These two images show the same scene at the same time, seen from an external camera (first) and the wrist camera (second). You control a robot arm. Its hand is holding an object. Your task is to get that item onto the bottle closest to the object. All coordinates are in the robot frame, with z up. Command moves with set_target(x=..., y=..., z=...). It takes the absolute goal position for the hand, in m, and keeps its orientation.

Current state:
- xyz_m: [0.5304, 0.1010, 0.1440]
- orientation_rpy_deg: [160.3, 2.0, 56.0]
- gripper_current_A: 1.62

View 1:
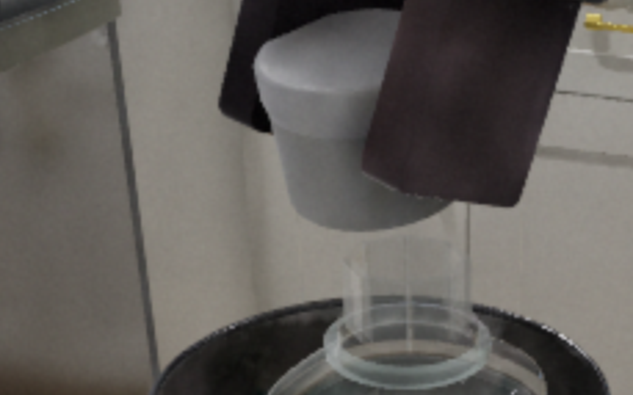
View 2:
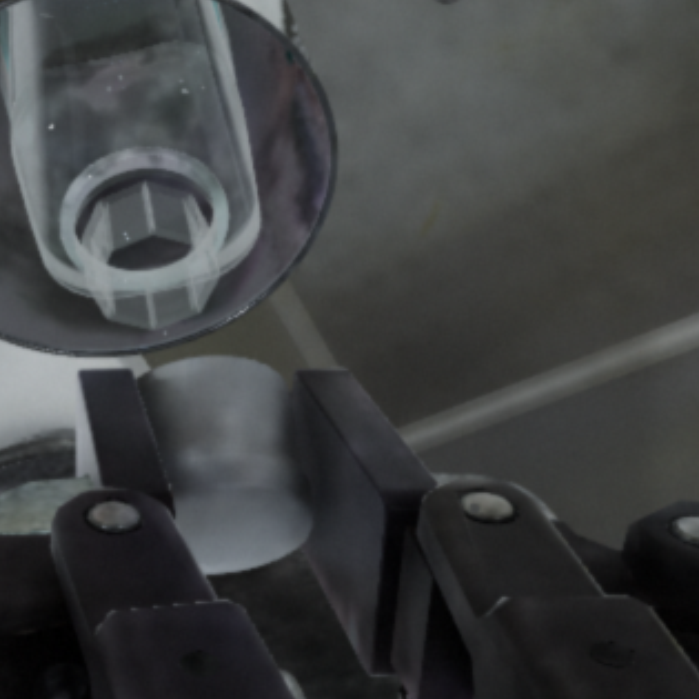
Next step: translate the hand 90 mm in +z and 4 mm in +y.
set_target(x=0.5304, y=0.1050, z=0.2340)
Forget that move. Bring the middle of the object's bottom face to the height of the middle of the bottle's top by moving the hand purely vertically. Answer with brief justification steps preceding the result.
Now at [0.5304, 0.1010, 0.1440]
Move by [0.0000, 0.0000, -0.0148]
x: 0.5304 + 0.0000 = 0.5304
y: 0.1010 + 0.0000 = 0.1010
z: 0.1440 - 0.0148 = 0.1292
So: set_target(x=0.5304, y=0.1010, z=0.1292)
